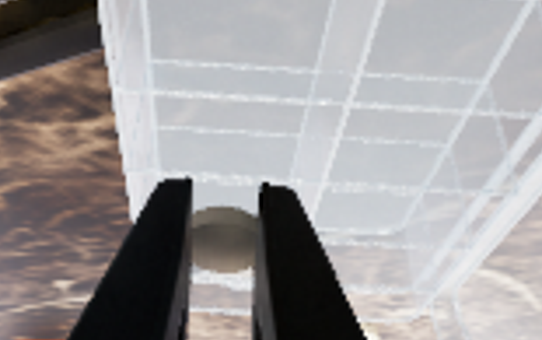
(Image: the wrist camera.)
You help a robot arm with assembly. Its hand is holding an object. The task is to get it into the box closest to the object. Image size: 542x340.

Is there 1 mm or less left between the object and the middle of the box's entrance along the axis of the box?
no
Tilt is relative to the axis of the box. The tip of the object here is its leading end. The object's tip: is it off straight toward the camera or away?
Away, by 12.4°.
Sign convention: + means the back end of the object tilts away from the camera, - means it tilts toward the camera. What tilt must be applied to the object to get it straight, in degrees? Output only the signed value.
+12.4
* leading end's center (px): x=224, y=223
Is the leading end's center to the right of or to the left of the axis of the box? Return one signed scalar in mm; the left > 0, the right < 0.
-0.5
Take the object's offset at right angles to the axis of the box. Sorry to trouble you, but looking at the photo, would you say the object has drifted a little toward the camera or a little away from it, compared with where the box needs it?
toward
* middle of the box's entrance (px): x=222, y=208
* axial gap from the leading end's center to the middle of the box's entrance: 8.5 mm
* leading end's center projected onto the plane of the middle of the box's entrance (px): x=228, y=164
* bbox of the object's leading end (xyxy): [183, 198, 266, 248]
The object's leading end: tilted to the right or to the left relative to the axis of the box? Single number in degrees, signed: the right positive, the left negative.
0.9
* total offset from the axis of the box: 16.6 mm
